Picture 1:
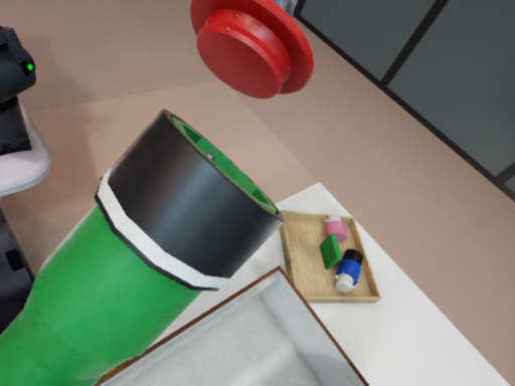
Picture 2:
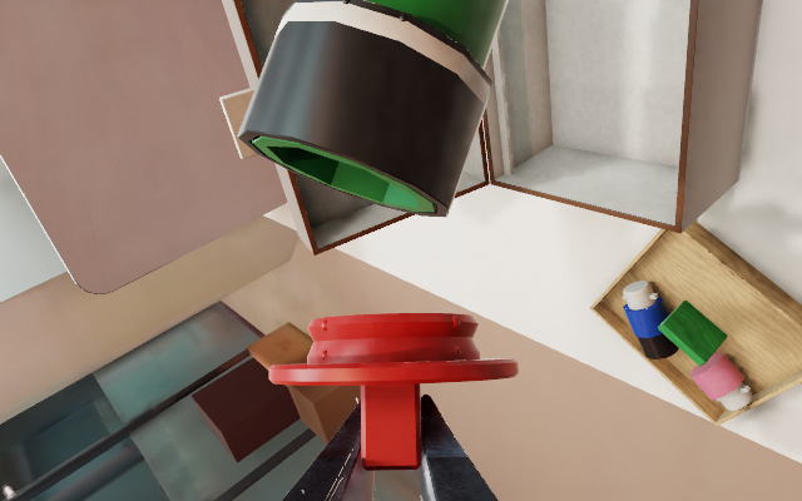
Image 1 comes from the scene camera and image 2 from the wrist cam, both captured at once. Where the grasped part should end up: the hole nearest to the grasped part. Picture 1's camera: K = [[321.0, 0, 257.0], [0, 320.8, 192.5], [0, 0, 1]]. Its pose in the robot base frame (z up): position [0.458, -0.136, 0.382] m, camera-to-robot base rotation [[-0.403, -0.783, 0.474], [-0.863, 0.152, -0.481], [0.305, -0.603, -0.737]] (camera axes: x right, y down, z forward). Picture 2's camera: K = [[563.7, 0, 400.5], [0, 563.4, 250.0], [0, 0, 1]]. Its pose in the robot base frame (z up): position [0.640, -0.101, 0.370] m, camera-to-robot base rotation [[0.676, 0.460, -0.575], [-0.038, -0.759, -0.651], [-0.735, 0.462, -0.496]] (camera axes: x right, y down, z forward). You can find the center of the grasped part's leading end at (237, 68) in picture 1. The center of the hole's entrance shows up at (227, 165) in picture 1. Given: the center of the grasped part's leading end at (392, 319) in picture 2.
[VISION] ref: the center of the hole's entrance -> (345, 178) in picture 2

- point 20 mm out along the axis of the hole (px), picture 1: (263, 126)
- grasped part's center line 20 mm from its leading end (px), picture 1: (259, 32)
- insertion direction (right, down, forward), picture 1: [-0.68, 0.73, 0.09]
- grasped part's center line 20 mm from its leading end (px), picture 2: (394, 404)
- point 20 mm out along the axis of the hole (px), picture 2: (320, 246)
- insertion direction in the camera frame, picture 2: [0.33, -0.94, 0.07]
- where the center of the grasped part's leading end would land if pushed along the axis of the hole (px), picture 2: (435, 198)
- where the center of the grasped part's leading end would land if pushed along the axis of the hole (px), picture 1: (188, 123)

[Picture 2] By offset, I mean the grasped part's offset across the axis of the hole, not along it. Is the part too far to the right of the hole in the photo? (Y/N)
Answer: Y

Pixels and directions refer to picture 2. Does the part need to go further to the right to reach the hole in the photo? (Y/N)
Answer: N

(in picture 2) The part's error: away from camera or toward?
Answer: Toward the camera.

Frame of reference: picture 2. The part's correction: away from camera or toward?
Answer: Away from the camera.

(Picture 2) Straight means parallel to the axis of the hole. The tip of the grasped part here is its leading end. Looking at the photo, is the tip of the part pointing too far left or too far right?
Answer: It's pointing too far left.

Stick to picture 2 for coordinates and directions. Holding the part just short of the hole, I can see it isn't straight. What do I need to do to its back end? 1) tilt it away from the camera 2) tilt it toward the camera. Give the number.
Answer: 1
